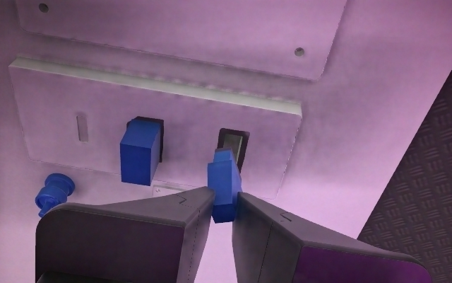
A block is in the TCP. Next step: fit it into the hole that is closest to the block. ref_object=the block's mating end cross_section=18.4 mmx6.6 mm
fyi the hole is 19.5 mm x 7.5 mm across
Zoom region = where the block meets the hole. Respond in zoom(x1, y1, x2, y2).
zoom(170, 80, 300, 210)
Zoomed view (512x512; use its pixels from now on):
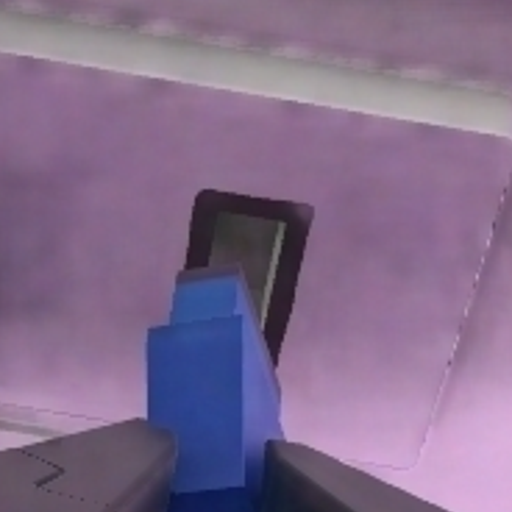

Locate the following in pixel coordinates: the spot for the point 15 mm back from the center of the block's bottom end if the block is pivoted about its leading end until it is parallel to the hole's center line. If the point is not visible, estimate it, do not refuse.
(218, 436)

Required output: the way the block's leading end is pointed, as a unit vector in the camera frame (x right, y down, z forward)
[0.08, -0.64, 0.77]

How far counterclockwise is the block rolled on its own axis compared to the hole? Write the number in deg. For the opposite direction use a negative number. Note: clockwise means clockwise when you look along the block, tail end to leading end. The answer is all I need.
22.7

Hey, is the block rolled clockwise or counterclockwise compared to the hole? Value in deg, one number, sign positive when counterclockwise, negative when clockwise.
22.7

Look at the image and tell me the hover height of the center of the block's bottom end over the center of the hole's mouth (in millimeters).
10

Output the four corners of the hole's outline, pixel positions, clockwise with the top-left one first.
(217, 210), (287, 221), (258, 354), (193, 344)

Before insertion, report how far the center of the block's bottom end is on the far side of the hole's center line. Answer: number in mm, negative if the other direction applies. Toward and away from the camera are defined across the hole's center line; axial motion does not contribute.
-2

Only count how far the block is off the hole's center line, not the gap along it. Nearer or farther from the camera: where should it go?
farther

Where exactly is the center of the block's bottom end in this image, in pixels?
(230, 332)

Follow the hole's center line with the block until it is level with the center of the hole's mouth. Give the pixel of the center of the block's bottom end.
(238, 272)

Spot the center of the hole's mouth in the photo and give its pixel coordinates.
(238, 285)

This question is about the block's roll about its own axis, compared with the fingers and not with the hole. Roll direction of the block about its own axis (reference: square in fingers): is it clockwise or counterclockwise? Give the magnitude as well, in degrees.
23.6 degrees counterclockwise

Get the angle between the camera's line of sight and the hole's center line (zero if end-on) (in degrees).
40.5

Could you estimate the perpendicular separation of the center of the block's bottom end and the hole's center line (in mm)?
2
